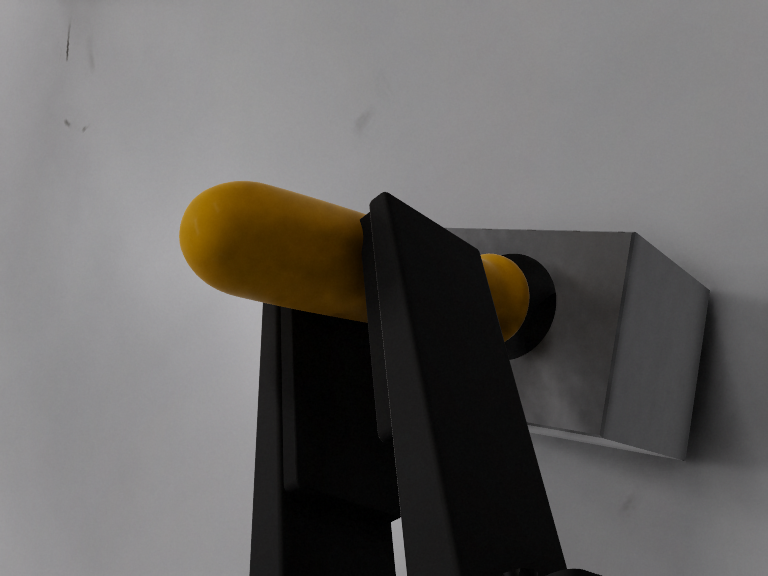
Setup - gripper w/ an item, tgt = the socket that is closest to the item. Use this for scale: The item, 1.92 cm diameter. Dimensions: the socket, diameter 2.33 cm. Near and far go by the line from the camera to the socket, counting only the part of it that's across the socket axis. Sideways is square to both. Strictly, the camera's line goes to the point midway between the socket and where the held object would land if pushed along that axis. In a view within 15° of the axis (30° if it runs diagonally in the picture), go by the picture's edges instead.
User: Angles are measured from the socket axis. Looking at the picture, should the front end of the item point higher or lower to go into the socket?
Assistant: lower
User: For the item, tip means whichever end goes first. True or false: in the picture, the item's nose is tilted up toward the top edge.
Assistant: True
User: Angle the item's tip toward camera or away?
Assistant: away
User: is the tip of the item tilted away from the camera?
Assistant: no
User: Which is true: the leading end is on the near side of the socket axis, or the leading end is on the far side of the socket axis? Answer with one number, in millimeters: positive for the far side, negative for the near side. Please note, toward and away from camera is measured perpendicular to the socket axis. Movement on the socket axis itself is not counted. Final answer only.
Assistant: 0
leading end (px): (492, 301)
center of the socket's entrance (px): (505, 306)
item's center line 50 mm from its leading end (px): (322, 258)
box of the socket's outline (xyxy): [459, 253, 556, 360]
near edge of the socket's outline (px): (550, 327)
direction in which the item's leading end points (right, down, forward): [0.66, 0.15, 0.74]
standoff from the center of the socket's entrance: 5 mm
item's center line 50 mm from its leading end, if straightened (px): (341, 231)
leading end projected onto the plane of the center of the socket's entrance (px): (504, 307)
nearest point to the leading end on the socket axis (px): (493, 300)
